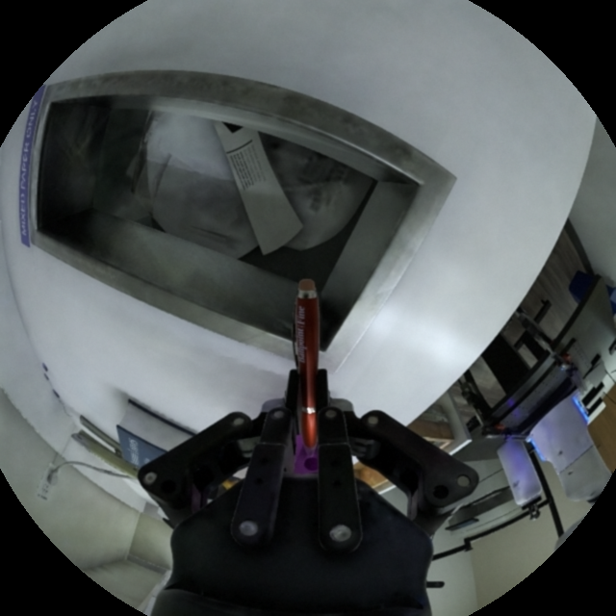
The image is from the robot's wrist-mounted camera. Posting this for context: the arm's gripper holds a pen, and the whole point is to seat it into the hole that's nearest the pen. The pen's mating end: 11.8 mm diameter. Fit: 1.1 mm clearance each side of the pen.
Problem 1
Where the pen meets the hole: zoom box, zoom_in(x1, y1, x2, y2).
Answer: zoom_in(270, 410, 370, 510)
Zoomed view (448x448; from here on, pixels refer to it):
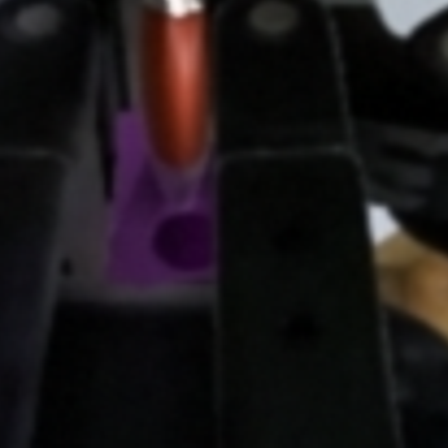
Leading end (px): [180, 198]
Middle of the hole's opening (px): [190, 233]
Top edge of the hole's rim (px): [189, 196]
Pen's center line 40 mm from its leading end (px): [179, 46]
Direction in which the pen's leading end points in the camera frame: [0.01, 0.95, 0.32]
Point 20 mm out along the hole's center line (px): [192, 220]
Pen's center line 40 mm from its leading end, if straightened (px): [183, 160]
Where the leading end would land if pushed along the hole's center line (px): [179, 200]

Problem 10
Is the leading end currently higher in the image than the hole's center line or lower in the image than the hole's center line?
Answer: Higher

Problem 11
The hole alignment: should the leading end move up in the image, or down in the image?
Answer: Down

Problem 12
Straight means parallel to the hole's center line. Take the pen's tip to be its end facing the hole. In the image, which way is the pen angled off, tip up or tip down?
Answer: Tip down

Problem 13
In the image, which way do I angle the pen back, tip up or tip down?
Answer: Tip up

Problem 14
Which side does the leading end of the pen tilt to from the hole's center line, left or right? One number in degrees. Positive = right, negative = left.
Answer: 0.7
